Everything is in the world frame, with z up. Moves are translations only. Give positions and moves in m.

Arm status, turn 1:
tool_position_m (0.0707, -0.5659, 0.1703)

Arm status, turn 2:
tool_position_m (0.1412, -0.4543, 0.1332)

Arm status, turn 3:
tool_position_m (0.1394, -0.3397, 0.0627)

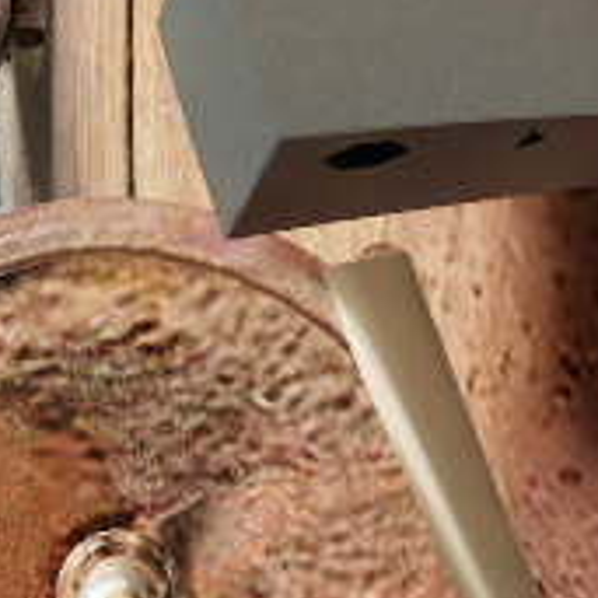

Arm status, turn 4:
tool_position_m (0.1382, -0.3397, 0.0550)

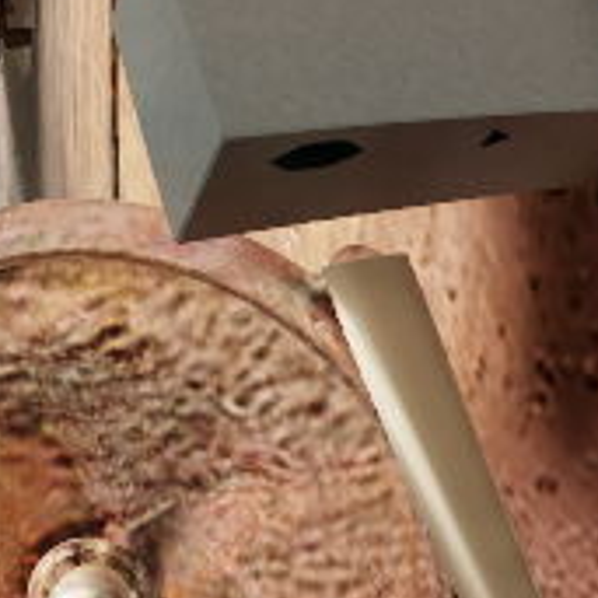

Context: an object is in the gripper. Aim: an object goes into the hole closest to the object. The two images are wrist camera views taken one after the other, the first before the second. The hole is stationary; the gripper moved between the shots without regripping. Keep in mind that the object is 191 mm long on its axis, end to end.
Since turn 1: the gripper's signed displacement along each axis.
(0.0675, 0.2262, -0.1153)

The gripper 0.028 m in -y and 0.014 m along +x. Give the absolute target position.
(0.1522, -0.3677, 0.0550)
